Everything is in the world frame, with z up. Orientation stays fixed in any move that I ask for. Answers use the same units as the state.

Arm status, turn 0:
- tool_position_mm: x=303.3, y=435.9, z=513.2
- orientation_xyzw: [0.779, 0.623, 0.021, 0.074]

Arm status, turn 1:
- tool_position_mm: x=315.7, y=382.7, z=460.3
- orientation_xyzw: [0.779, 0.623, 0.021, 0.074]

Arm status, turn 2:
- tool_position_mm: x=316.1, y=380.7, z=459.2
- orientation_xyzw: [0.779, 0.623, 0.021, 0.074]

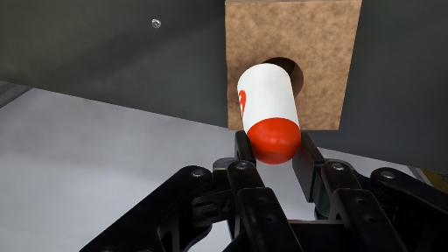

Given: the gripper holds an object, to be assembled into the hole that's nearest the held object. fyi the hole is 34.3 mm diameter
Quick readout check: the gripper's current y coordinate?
380.7
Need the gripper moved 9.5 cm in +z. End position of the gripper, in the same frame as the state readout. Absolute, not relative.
x=316.1, y=380.7, z=554.2
